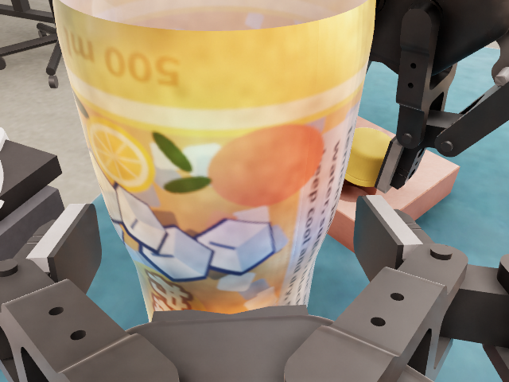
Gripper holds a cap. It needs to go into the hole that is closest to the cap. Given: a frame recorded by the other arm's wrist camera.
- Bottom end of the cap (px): (361, 169)
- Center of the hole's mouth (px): (350, 185)
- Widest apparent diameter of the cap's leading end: 53 px
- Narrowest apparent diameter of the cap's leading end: 32 px
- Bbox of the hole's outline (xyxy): [325, 170, 376, 202]
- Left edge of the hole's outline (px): (325, 180)
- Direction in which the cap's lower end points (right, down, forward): [-0.11, 0.72, 0.69]
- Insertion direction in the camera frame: [-0.02, 0.77, 0.64]
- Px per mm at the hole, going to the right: 1.6
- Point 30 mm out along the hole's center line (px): (358, 145)
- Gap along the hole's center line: 15.6 mm
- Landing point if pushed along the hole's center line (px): (357, 189)
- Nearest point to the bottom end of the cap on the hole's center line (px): (354, 165)
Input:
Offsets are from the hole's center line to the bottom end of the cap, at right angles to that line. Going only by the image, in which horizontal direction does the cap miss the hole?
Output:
Rightward
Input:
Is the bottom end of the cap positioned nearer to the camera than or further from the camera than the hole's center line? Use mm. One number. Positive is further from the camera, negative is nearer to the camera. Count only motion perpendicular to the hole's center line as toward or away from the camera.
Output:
-2.5
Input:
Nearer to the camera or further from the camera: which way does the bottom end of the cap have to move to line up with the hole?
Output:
Further
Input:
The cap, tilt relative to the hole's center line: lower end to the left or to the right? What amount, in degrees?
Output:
6° left
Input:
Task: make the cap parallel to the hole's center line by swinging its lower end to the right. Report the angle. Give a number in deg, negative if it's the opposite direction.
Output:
6
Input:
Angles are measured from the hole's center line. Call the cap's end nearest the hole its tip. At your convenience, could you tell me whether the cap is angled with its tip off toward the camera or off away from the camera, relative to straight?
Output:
Away
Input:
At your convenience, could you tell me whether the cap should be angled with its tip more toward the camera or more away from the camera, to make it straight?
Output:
Toward
